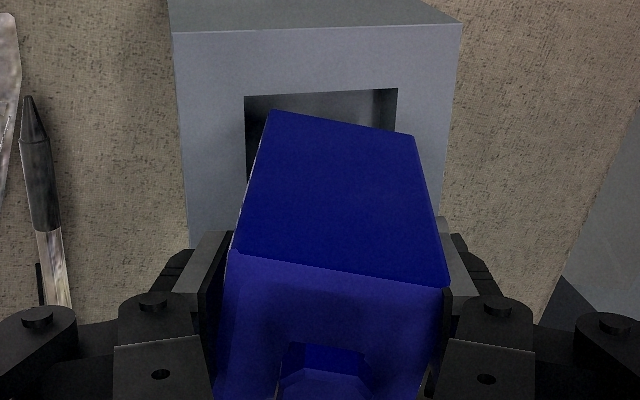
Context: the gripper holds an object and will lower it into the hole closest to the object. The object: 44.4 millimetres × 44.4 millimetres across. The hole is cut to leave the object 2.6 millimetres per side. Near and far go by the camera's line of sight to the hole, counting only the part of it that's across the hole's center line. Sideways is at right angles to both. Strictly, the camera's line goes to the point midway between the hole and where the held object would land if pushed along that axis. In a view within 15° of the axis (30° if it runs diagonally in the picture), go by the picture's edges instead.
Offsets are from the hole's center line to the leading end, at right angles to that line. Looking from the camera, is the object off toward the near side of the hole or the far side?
Far side
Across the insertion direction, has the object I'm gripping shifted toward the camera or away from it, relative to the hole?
It has shifted away from the camera.
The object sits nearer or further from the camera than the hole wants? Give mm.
Further, 2.1 mm.
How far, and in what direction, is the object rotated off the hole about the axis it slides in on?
9 degrees clockwise
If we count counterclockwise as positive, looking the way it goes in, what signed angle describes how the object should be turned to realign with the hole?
9°
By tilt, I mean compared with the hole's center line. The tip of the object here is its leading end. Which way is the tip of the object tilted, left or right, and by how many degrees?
Right, 14 degrees
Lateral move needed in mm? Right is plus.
1.3 mm
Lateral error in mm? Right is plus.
-1.3 mm
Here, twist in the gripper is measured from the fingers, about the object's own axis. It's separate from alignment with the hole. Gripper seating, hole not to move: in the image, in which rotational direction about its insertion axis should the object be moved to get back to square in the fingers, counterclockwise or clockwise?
Counterclockwise
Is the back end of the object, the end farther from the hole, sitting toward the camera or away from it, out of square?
Toward the camera
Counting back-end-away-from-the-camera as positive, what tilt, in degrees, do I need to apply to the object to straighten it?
7 degrees
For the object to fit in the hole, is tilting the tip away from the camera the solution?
No
